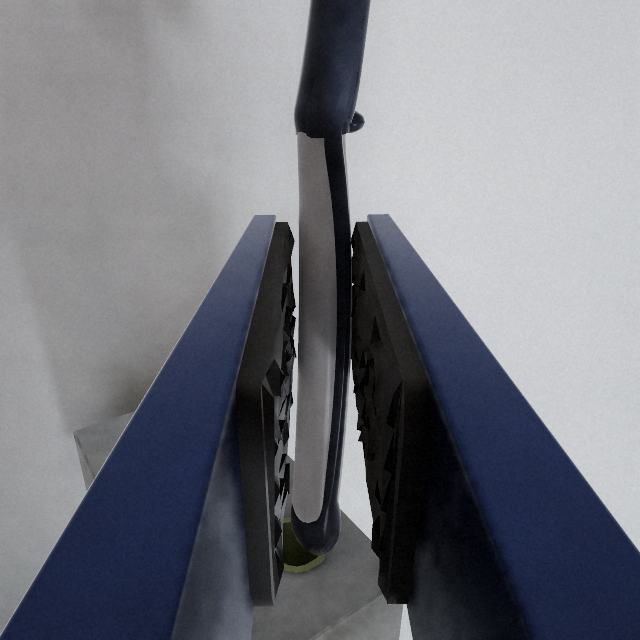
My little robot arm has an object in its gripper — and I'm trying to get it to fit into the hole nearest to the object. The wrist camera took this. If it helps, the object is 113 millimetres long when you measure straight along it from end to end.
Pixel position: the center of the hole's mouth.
(295, 542)
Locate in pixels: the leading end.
(315, 539)
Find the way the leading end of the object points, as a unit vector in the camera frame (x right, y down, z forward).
[-0.02, 0.90, 0.44]
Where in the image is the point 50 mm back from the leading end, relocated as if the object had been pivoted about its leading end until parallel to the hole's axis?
(318, 323)
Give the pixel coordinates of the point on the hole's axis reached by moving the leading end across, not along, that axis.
(295, 511)
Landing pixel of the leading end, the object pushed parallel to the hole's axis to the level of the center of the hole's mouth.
(314, 572)
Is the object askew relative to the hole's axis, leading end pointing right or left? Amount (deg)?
0°
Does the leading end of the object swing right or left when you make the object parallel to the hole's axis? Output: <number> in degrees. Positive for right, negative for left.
0
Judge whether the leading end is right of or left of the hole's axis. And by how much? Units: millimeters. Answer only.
right, 4.4 mm
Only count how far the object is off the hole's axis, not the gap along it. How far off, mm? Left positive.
-4.4 mm
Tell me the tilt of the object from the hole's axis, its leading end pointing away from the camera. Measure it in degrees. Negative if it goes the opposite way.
1
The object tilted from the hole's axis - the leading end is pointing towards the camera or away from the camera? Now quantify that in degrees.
away, 1°
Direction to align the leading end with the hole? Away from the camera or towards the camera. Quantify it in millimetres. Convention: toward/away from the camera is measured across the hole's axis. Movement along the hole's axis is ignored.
away, 8.0 mm
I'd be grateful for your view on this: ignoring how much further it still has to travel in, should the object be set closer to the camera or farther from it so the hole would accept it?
farther
